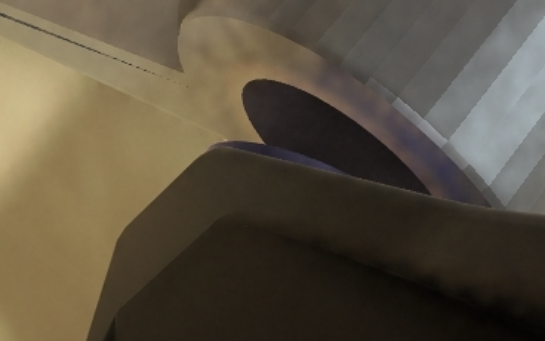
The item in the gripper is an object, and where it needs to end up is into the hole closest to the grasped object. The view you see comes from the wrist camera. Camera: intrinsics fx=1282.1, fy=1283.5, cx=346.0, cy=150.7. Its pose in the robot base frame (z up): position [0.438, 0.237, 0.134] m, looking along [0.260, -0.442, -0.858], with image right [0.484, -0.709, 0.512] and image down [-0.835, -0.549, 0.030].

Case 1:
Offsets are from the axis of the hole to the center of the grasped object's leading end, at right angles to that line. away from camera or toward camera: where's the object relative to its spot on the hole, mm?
toward camera, 3 mm

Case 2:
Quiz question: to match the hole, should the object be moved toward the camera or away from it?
Away from it

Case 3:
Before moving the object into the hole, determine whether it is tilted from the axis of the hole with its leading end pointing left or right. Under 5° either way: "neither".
Left

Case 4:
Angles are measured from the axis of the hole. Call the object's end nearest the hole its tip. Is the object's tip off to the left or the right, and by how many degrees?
The left, 15°

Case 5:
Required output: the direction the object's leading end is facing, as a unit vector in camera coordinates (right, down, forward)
[0.37, -0.86, 0.35]

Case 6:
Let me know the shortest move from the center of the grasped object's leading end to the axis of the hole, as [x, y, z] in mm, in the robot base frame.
[-0.2, -1.5, -2.3]

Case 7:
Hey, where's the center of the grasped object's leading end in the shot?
[312, 200]

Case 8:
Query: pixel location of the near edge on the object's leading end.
[337, 167]

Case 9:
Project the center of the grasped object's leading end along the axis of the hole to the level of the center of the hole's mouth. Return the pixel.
[346, 157]

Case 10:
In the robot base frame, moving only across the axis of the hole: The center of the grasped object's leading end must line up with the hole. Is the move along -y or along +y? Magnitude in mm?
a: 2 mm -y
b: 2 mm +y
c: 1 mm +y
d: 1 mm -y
a

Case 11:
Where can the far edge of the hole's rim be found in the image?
[320, 198]

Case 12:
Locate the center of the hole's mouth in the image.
[343, 169]

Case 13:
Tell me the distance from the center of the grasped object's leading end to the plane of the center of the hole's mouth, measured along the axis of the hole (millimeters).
4
